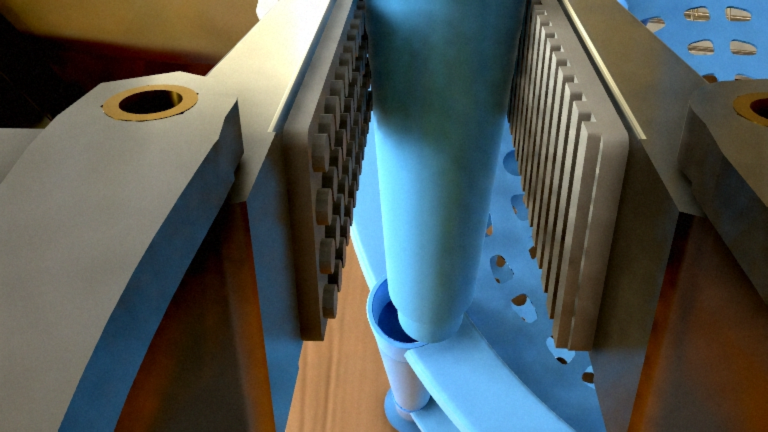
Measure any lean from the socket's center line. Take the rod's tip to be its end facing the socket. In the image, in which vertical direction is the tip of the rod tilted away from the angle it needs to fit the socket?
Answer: Down
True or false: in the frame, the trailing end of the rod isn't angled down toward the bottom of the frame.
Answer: True
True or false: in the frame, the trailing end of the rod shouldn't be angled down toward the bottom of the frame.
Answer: False
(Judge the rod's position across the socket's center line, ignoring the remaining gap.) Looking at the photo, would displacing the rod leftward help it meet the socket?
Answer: Yes
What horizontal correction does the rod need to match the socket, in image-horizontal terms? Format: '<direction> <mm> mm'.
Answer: left 6 mm
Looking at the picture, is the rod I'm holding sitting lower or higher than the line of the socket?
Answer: lower
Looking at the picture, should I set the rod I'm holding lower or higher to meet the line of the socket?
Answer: higher
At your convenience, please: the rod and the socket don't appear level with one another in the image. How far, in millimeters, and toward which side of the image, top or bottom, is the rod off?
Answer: Toward the bottom, 3 mm
